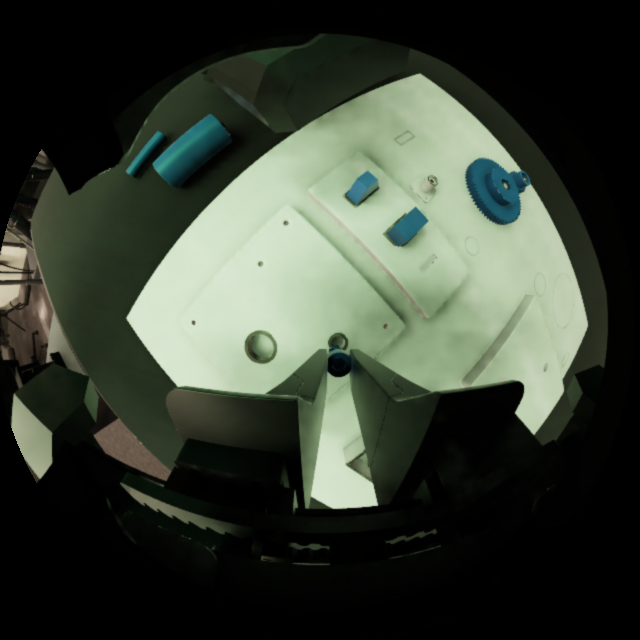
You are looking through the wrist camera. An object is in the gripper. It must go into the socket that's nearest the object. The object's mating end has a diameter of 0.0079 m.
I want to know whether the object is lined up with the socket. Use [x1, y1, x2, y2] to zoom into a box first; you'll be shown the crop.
[290, 300, 390, 400]
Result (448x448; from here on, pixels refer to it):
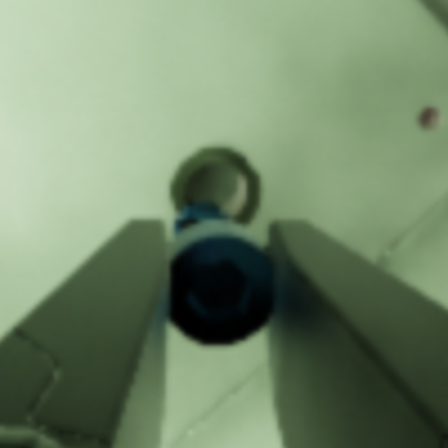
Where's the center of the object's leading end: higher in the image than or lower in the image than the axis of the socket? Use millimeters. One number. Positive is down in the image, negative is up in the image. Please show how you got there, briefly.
Leading end at [202, 230], socket at [216, 193]
Gap along the axis ≈ 8.3 mm
Pushed straight in, it lands at [198, 216]
Its miss has a component of 23.0 px down in the image
Scale that way ≈ 7.03 px/mm
Offset = 23.0 / 7.03 = 3.3 mm
Answer: 3.3
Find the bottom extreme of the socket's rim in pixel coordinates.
[215, 224]
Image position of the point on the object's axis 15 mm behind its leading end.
[211, 260]
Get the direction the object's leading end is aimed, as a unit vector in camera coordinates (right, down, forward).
[0.00, -0.09, 1.00]
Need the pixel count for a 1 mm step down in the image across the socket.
7.1
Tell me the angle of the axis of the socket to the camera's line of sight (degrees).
13
